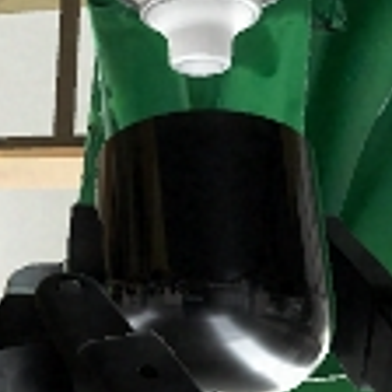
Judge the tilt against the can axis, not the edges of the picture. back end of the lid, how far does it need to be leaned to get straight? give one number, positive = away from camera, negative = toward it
+17°
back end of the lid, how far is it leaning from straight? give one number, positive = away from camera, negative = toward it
-17°
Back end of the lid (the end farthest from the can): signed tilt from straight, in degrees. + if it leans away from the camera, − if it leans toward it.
-17°
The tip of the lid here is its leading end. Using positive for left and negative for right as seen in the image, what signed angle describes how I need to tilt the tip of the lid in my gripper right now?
-2°
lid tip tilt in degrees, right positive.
-2
